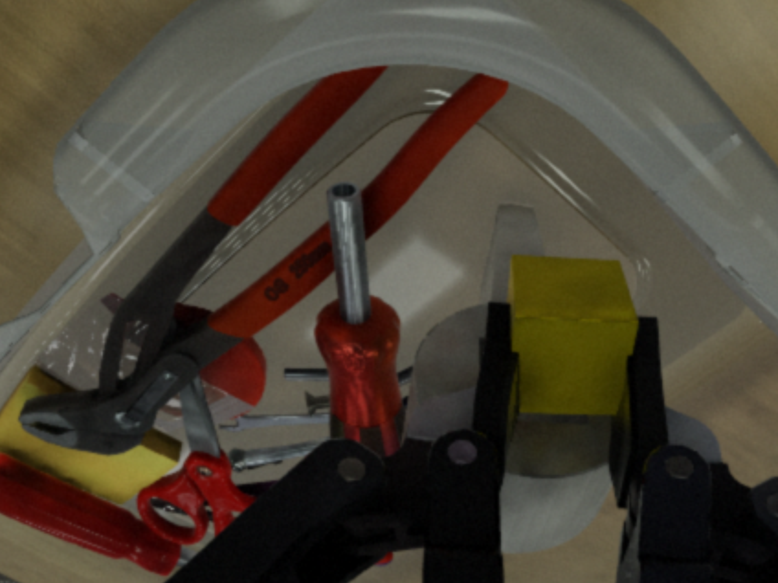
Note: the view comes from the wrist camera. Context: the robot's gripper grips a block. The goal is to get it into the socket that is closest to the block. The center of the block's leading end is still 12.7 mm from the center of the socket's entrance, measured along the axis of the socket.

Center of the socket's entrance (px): [531, 380]
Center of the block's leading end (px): [558, 378]
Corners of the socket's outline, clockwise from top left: [479, 337], [577, 346], [589, 425], [480, 417]
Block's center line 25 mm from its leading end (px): [571, 286]
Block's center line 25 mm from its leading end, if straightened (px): [584, 299]
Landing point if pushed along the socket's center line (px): [546, 412]
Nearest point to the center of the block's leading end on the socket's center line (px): [542, 345]
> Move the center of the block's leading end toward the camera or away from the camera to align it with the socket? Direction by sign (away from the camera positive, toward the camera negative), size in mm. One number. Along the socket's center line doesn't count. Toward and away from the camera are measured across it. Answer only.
+9
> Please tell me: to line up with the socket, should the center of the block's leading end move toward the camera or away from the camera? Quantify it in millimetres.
Away, 9 mm
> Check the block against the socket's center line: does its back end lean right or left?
Left
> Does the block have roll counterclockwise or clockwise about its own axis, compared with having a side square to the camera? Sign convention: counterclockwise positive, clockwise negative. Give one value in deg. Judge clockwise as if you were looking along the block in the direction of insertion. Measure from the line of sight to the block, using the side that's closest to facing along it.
+10
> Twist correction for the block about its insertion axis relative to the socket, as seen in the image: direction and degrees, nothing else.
counterclockwise 2°
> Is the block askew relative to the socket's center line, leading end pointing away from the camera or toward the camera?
Toward
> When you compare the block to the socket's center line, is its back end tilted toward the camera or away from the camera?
Away
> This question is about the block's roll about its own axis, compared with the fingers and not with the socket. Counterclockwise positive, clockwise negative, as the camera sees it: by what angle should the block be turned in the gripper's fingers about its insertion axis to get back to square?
-5°
